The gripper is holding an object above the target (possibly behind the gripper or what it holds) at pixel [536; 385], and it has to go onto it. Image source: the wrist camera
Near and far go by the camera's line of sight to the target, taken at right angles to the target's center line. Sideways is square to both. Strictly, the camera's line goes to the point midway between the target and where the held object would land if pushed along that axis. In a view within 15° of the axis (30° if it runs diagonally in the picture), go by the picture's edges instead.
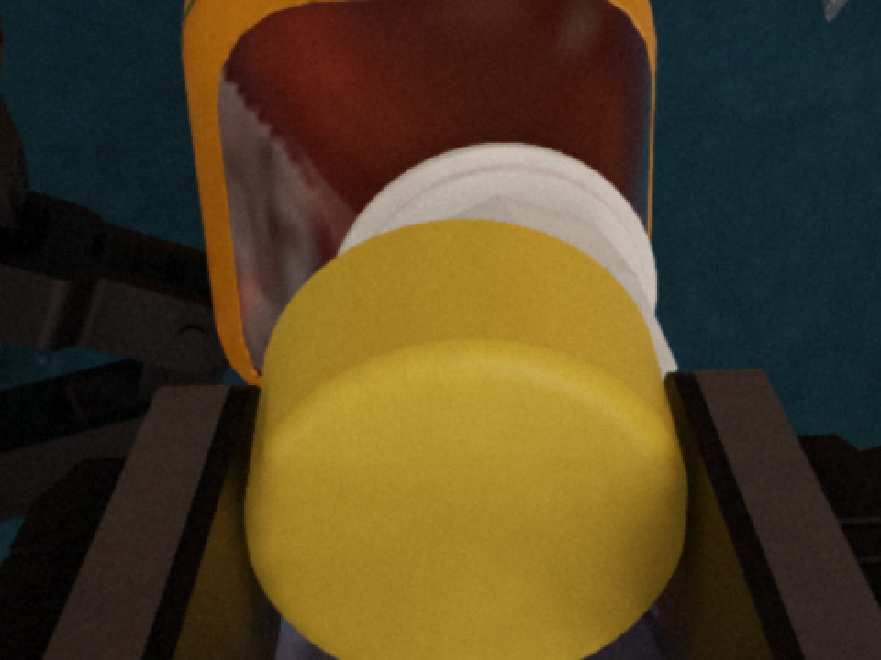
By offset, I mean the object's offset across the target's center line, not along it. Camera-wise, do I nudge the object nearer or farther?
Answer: farther

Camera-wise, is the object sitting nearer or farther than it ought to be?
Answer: nearer

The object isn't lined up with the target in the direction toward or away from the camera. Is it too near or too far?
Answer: Too near

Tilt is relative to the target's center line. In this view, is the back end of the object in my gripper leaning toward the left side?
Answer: Yes

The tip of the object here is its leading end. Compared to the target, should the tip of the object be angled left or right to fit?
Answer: Left.

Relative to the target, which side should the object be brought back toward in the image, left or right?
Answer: Right

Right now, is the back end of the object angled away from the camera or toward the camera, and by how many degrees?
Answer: Away from the camera, 4 degrees

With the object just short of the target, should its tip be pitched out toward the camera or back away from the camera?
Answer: Back away from the camera

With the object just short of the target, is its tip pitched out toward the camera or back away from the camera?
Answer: Out toward the camera
